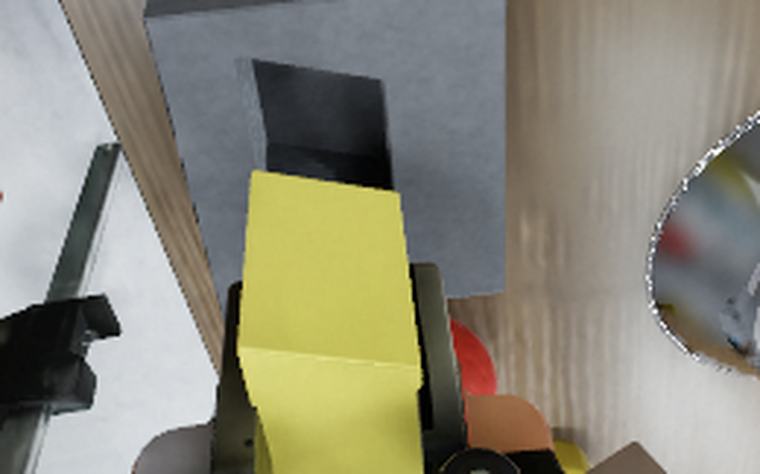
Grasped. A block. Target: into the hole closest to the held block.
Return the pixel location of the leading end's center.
(336, 254)
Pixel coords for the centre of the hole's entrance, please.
(322, 147)
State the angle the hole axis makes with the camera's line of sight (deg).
39 degrees
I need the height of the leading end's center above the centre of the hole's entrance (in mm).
23.5 mm
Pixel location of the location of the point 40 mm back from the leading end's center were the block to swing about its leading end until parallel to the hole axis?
(347, 437)
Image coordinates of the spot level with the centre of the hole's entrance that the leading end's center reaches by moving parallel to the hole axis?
(332, 175)
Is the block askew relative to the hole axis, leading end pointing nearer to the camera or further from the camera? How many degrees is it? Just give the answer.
0 degrees
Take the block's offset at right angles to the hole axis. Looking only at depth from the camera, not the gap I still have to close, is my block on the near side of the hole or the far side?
It's on the far side.
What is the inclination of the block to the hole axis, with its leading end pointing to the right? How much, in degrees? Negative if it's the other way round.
1
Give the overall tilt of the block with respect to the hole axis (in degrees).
1 degree
